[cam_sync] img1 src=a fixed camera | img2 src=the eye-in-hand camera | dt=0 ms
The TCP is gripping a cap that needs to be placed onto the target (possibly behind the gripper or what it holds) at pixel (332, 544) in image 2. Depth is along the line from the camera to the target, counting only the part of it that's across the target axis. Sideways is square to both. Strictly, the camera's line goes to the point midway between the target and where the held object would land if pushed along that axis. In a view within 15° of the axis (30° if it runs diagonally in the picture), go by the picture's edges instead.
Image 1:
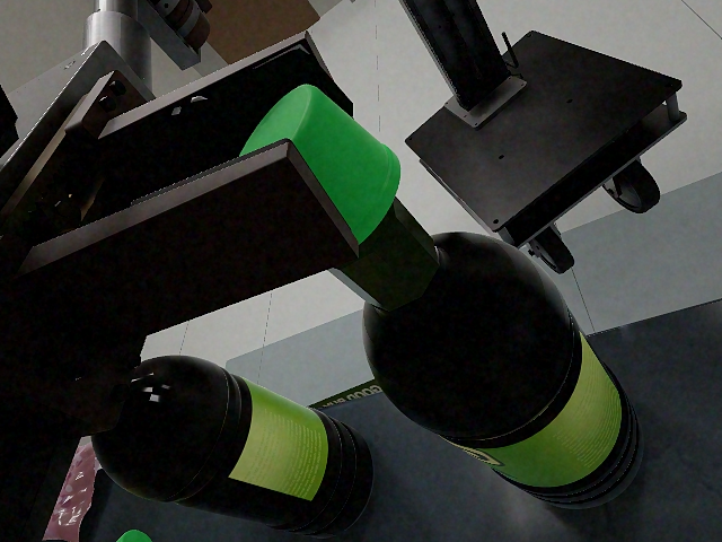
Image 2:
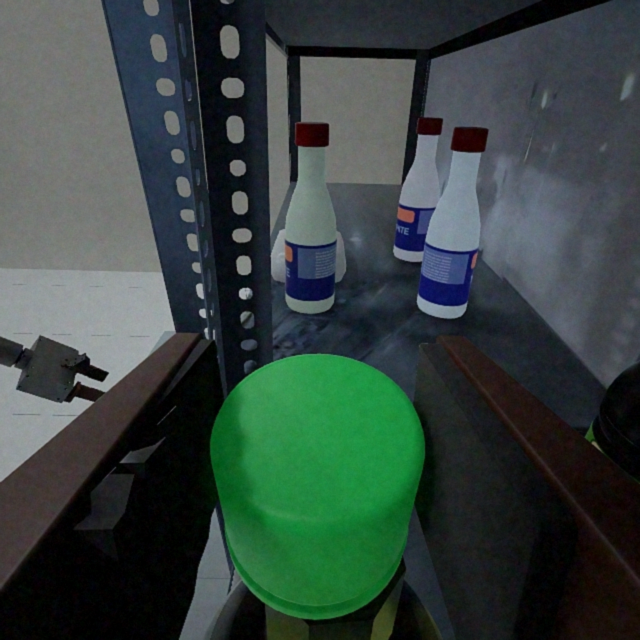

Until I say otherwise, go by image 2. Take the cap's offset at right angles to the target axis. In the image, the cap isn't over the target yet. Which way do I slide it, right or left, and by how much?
Right, 2.9 mm
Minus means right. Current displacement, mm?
2.9 mm
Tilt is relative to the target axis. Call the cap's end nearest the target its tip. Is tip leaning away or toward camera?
away
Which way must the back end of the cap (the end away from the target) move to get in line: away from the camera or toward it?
Away from the camera
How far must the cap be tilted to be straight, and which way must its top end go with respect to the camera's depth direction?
9 degrees, top end away from the camera
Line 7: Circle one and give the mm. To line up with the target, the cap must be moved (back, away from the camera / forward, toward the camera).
Forward, toward the camera, 2.5 mm
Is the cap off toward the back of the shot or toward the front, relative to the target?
Toward the back
